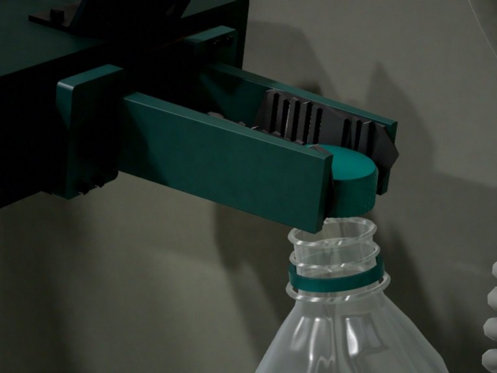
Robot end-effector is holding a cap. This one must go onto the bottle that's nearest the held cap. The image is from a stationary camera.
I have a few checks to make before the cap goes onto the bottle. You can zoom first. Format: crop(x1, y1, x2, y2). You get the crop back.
crop(230, 120, 430, 320)
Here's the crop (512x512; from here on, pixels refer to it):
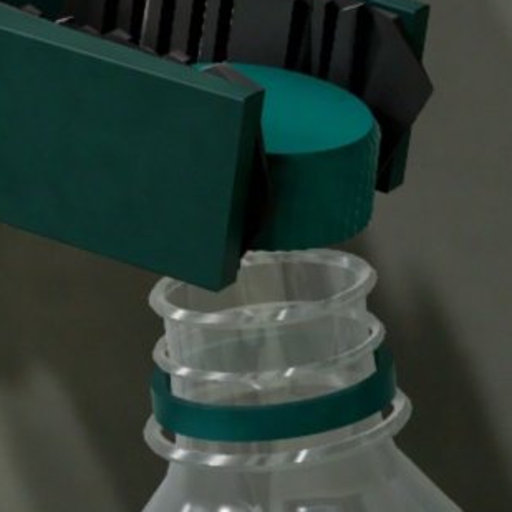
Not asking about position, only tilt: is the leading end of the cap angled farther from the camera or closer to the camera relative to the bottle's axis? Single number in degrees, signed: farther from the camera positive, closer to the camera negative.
7
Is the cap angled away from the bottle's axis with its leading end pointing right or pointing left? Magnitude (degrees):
Left, 12°
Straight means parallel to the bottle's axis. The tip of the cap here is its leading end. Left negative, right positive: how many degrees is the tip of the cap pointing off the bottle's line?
-12°
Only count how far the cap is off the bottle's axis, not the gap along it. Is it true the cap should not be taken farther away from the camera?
Yes
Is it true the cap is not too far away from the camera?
No
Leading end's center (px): [241, 198]
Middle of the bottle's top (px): [261, 280]
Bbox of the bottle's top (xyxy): [147, 246, 376, 316]
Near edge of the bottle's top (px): [265, 314]
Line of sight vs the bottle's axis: 73°
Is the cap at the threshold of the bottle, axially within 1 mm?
No
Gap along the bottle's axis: 10 mm
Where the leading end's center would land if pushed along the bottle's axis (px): [250, 278]
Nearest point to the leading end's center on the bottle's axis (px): [252, 200]
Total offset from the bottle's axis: 2 mm
